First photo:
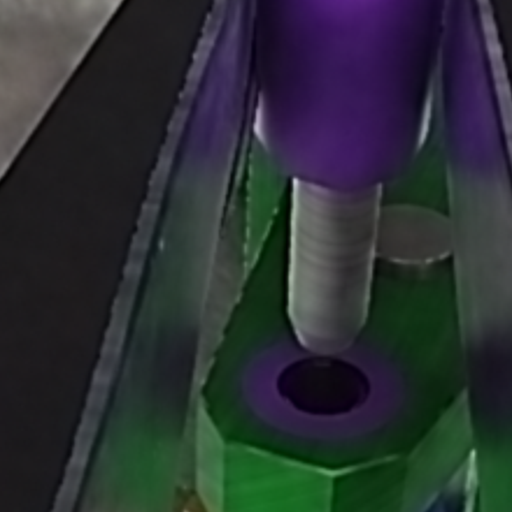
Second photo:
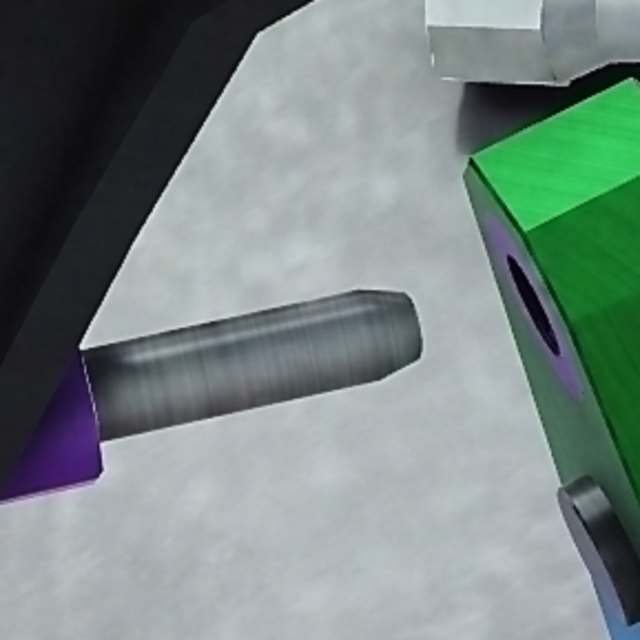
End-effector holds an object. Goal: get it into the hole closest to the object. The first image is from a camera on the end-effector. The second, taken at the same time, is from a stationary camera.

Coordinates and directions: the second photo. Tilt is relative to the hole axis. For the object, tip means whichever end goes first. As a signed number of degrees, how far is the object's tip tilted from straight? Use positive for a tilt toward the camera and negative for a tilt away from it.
-6°
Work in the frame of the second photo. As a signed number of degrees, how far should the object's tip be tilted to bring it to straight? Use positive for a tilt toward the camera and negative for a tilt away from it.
+6°
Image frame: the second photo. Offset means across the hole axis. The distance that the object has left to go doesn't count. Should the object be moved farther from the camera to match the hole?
Yes
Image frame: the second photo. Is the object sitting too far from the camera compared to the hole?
No
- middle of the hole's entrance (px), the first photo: (323, 386)
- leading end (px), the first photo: (325, 333)
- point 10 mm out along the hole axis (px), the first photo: (327, 315)
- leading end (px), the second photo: (413, 325)
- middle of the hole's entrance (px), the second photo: (534, 305)
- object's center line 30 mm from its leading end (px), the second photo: (71, 400)
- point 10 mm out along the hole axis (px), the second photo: (431, 359)
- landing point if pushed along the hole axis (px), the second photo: (519, 270)
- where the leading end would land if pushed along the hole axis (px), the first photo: (321, 406)
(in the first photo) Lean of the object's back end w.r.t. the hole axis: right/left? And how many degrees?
right, 1 deg
